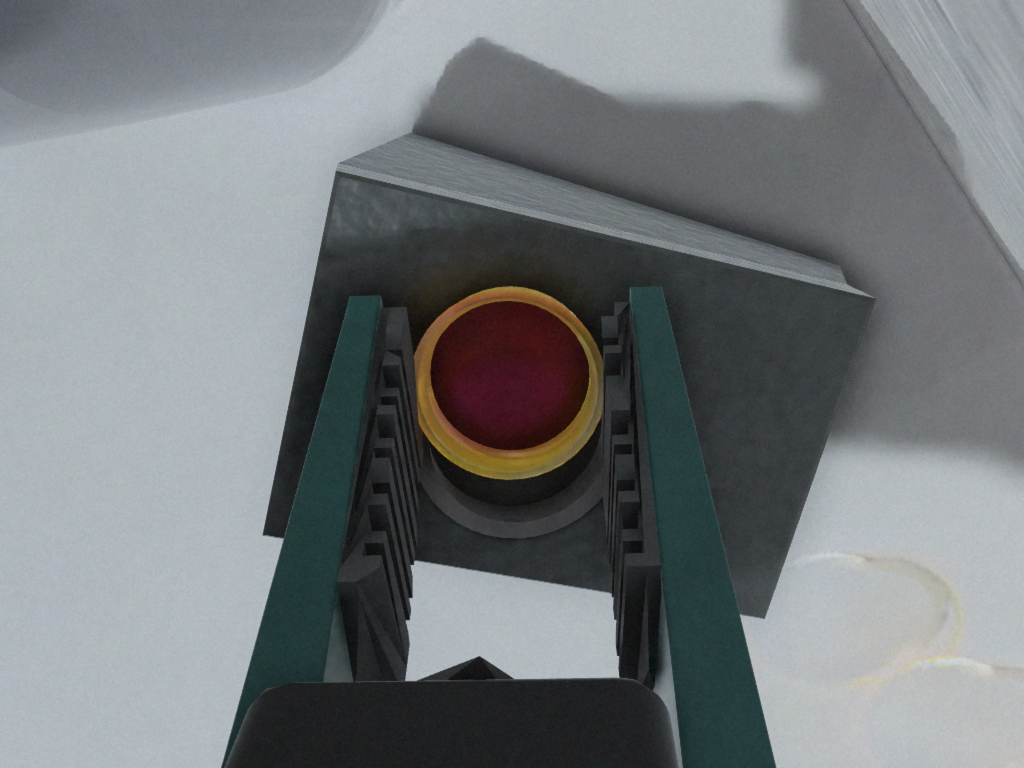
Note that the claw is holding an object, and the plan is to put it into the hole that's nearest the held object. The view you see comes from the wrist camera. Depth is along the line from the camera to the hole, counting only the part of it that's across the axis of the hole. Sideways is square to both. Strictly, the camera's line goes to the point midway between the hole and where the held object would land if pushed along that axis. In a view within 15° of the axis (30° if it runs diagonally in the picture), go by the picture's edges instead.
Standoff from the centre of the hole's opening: 4.0 mm
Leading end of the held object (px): (510, 369)
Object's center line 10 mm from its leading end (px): (507, 387)
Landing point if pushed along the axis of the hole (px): (507, 362)

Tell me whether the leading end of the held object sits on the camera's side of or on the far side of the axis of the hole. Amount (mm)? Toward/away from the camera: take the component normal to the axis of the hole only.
Camera's side, 12.2 mm

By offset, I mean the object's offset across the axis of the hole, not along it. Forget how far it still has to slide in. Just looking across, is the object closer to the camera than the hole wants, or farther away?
closer
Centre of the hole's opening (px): (520, 438)

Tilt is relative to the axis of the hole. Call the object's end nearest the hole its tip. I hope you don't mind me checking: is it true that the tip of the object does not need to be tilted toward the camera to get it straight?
No

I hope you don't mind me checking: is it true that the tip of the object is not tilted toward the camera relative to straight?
Yes
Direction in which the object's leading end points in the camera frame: [0.04, -0.25, 0.97]

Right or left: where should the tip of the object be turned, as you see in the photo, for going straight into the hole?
left
